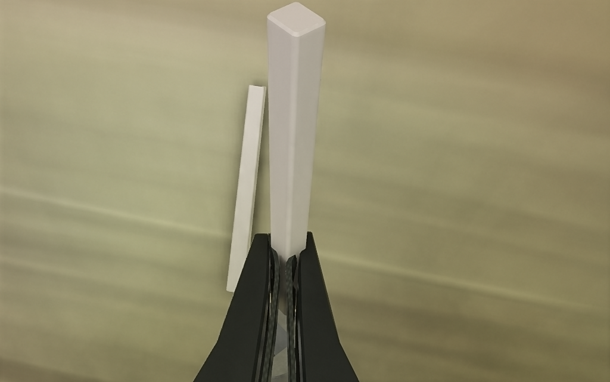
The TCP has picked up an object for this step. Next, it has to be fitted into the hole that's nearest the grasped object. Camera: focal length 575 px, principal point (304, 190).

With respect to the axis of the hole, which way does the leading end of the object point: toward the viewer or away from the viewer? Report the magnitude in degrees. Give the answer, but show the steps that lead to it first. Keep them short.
Leading end at (286, 303)
50 mm back along its center line: (290, 175)
If it were straight, that would be at (292, 165)
The difference has a component of 9.7 px toward the viewer
At about 3.43 px/mm, that's 9.7 / 3.43 = 2.8 mm
Its tail end leans asin(2.8 / 50) = 3° that way, so its leading end points away from the viewer
So: Away, 3 degrees
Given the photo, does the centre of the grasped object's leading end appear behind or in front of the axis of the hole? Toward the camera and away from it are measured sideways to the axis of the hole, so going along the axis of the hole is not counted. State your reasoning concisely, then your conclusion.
Leading end at (286, 303), hole at (268, 337)
Gap along the axis ≈ 28.8 mm
Pushed straight in, it lands at (283, 356)
Its miss has a component of 18.4 px toward the viewer
Scale that way ≈ 2.98 px/mm
Offset = 18.4 / 2.98 = 6.2 mm
So: In front
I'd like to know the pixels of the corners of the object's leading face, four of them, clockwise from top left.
(270, 301), (286, 289), (301, 304), (285, 317)
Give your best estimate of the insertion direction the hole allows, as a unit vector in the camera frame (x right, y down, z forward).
[-0.05, 0.70, 0.71]
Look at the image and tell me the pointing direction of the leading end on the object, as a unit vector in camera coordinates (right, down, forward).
[-0.04, 0.66, 0.75]
